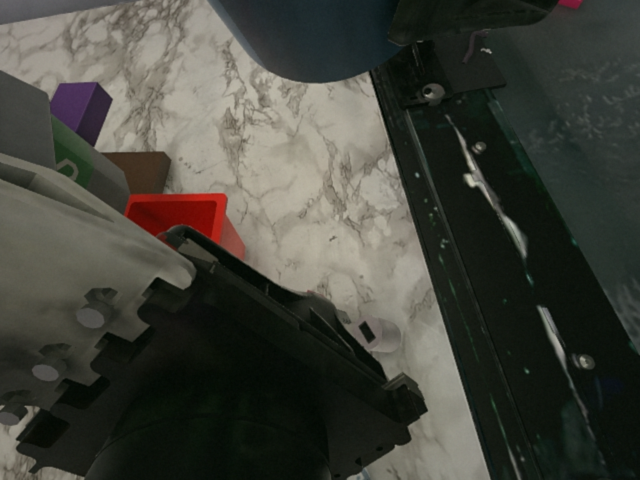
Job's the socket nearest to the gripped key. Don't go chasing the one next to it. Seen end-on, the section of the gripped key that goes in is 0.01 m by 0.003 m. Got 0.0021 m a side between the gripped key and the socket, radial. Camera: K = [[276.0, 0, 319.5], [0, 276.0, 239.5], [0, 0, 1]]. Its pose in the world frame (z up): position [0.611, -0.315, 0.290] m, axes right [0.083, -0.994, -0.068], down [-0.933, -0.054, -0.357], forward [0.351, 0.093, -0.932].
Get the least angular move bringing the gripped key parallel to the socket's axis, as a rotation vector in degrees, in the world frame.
[-1, 0, 0]
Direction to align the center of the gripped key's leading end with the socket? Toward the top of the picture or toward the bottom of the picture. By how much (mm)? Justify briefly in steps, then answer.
Leading end at [349, 318], socket at [366, 331]
Gap along the axis ≈ 27.2 mm
Pushed straight in, it lands at [366, 323]
Its miss has a component of 8.6 px toward the top of the picture
Scale that way ≈ 1.27 px/mm
Offset = 8.6 / 1.27 = 6.8 mm
So: 6.8 mm down
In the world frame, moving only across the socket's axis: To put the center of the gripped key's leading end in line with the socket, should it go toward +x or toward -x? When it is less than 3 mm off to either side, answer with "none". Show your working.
Move toward the bottom of the picture ≈ 6.8 mm, along [-0.99, 0.14, -0.08]
Move away from the viewer ≈ -1.4 mm, along [0.16, 0.82, -0.55]
x: 6.8 × -0.99 + -1.4 × 0.16 = -7.0 mm
So: -x
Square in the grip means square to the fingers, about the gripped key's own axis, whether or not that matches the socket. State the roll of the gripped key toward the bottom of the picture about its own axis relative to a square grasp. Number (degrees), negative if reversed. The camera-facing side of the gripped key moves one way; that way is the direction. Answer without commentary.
-1
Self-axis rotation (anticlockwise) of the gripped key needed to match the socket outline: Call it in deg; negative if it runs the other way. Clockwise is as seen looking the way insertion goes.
1
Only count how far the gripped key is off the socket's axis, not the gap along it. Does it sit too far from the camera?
Yes.
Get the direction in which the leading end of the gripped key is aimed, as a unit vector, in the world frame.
[-0.02, -0.54, -0.84]
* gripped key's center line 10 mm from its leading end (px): [342, 316]
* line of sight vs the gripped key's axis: 32 deg
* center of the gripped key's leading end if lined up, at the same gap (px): [349, 328]
